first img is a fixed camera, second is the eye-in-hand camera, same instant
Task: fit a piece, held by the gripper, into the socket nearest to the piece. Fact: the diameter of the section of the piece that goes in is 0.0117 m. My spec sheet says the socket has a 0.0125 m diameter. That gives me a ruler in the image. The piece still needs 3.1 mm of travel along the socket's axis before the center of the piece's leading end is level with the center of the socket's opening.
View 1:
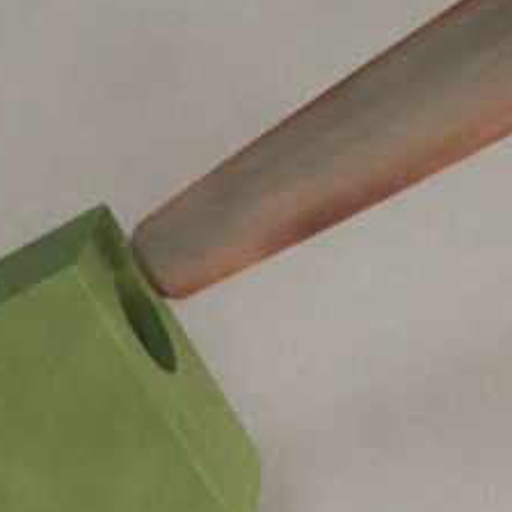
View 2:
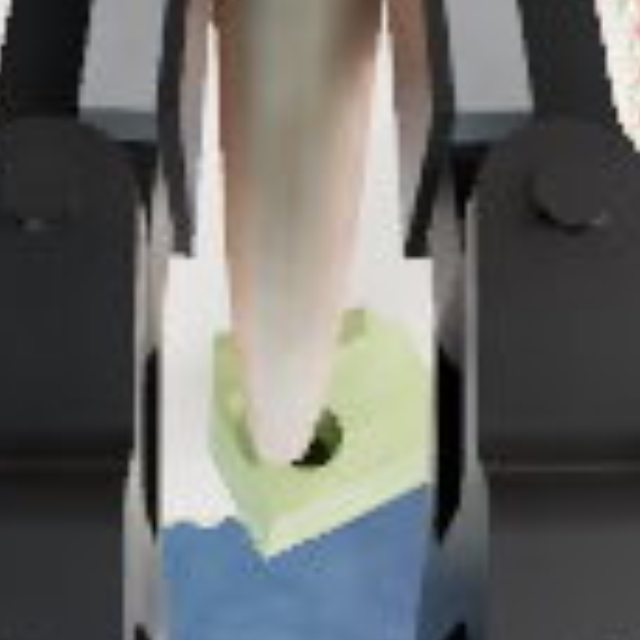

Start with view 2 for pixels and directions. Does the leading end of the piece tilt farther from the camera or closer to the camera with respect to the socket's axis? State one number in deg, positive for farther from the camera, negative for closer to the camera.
-2
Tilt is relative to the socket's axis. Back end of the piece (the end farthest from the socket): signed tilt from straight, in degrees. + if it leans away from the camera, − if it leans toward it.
2°
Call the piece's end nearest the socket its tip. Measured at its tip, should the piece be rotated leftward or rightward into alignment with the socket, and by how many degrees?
Leftward, 4°
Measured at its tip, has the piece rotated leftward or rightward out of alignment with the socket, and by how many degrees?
Rightward, 4°
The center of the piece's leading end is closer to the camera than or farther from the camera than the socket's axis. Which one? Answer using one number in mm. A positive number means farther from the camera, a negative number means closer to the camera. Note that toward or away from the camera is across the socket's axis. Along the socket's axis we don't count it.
-3
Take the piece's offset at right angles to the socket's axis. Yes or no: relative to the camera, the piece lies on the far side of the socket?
No
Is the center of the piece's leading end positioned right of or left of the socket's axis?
left
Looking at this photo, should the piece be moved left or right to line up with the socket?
It should be moved right.
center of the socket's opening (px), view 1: (145, 320)
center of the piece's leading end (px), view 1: (147, 269)
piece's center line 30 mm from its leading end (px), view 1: (393, 123)
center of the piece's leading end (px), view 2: (280, 440)
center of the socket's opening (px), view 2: (305, 434)
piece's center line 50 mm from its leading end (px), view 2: (286, 313)
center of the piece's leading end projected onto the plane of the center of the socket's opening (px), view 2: (279, 445)
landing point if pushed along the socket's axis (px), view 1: (122, 282)
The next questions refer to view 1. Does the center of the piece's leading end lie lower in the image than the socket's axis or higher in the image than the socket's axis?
higher
